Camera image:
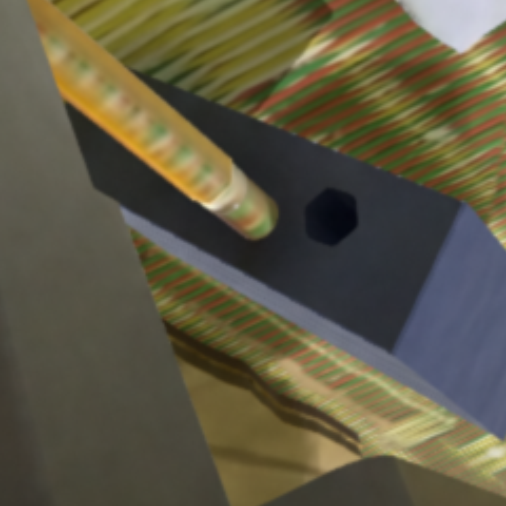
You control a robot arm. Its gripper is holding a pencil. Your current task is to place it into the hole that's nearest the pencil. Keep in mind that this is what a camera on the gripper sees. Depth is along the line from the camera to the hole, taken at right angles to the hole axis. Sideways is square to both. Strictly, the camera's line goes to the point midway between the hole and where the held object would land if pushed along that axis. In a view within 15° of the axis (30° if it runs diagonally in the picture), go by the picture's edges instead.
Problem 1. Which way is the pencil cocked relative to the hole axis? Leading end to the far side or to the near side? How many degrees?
6° to the near side
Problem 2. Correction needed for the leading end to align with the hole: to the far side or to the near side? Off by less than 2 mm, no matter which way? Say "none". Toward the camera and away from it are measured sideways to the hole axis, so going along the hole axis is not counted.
near side
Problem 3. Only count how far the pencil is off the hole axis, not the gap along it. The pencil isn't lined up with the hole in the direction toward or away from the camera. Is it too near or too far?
Too far
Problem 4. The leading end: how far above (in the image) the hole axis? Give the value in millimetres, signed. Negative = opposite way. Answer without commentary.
-7.1
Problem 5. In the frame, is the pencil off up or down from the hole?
down
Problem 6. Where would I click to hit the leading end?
x=261, y=220
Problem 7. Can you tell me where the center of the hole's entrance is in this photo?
x=330, y=216
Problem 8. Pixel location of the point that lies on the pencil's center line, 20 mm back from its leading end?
x=186, y=158
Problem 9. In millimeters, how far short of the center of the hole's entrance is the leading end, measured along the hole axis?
3.5 mm
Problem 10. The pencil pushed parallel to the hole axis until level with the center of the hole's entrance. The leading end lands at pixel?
x=271, y=229
